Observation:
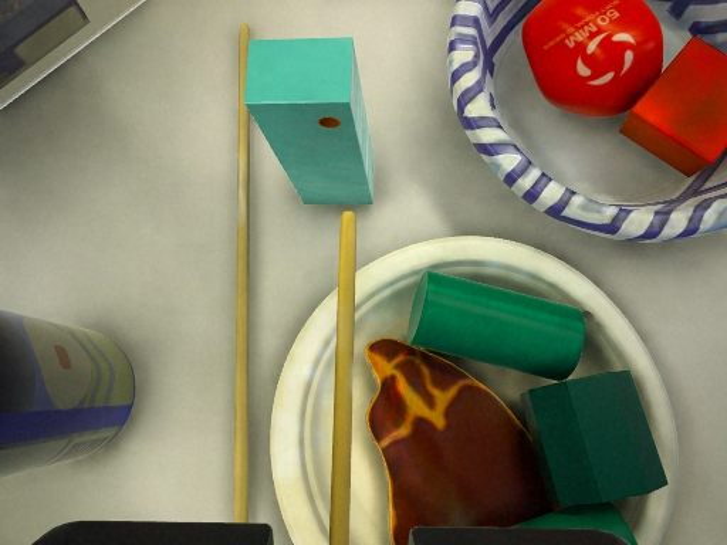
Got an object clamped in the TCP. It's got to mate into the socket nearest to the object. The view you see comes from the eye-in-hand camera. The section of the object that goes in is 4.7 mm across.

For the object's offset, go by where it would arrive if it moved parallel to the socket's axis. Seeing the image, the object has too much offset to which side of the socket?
The right
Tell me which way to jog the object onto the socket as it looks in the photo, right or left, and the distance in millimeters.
Left, 7.0 millimeters
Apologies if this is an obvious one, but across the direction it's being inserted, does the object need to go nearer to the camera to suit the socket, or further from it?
further
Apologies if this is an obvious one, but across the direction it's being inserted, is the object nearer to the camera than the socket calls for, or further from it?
nearer
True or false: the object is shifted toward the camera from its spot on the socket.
True
